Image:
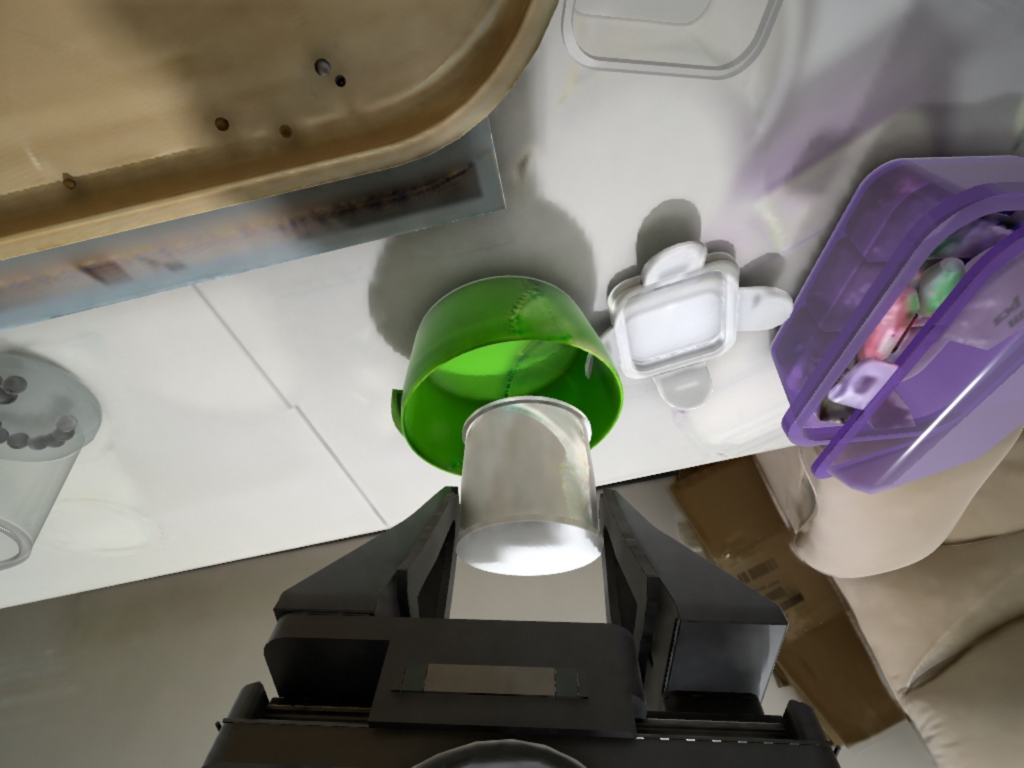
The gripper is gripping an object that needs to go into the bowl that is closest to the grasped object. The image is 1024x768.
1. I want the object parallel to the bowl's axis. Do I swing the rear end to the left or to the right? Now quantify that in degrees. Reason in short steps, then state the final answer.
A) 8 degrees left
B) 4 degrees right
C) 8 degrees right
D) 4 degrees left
Leading end at (526,433)
30 mm back along its center line: (528,506)
If it were straight, that would be at (539,503)
The difference has a component of 11.8 px to the left
At about 2.89 px/mm, that's 11.8 / 2.89 = 4.1 mm
Its rear end leans asin(4.1 / 30) = 8° that way, so its leading end points to the right
=> C
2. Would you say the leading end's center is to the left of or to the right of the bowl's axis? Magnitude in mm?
3.9 mm right
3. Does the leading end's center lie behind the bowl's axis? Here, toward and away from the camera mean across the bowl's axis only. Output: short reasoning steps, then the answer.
Leading end at (526,433), bowl at (514,419)
Gap along the axis ≈ 25.4 mm
Pushed straight in, it lands at (517,384)
Its miss has a component of 34.2 px toward the viewer
Scale that way ≈ 1.48 px/mm
Offset = 34.2 / 1.48 = 23.1 mm
=> No
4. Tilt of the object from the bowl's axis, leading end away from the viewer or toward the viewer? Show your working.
Leading end at (526,433)
30 mm back along its center line: (528,506)
If it were straight, that would be at (539,503)
The difference has a component of 2.1 px away from the viewer
At about 1.41 px/mm, that's 2.1 / 1.41 = 1.5 mm
Its rear end leans asin(1.5 / 30) = 3° that way, so its leading end points toward the viewer
=> Toward
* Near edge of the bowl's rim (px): (499,342)
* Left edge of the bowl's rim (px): (408,438)
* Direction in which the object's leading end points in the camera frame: [0.00, -0.79, 0.62]
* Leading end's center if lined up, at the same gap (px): (522,467)
